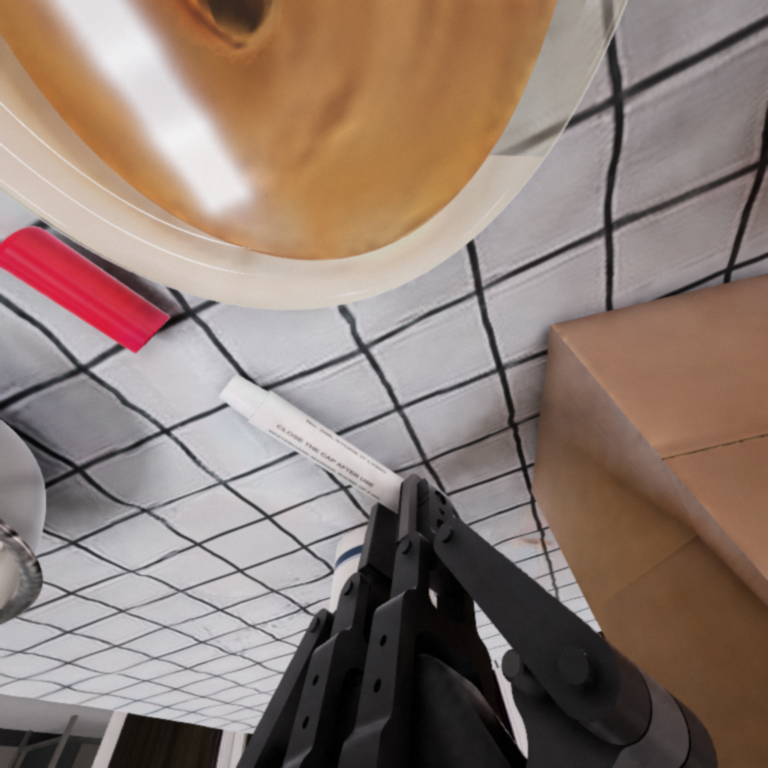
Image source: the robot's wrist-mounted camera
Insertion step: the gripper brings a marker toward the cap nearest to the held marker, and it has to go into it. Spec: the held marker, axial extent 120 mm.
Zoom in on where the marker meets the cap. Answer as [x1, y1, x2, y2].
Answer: [80, 250, 340, 510]
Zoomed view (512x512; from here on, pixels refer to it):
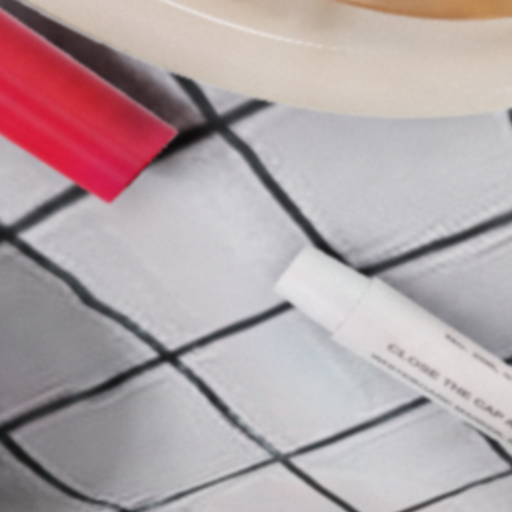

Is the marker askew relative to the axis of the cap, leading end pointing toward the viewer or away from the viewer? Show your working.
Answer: If it were straight, the marker would be seen about 101° from end-on
It's seen about 87° from end-on
Its back end leans 101 - 87 = 14° toward the viewer, so its leading end points away from the viewer
So: away
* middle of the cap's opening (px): (144, 167)
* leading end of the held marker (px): (289, 266)
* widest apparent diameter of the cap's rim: 83 px
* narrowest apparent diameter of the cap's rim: 2 px
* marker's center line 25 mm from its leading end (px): (397, 335)
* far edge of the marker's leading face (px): (291, 266)
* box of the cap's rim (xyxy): [115, 137, 172, 198]
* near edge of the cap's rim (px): (144, 167)

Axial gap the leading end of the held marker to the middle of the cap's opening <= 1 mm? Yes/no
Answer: no
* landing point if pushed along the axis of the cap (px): (144, 169)
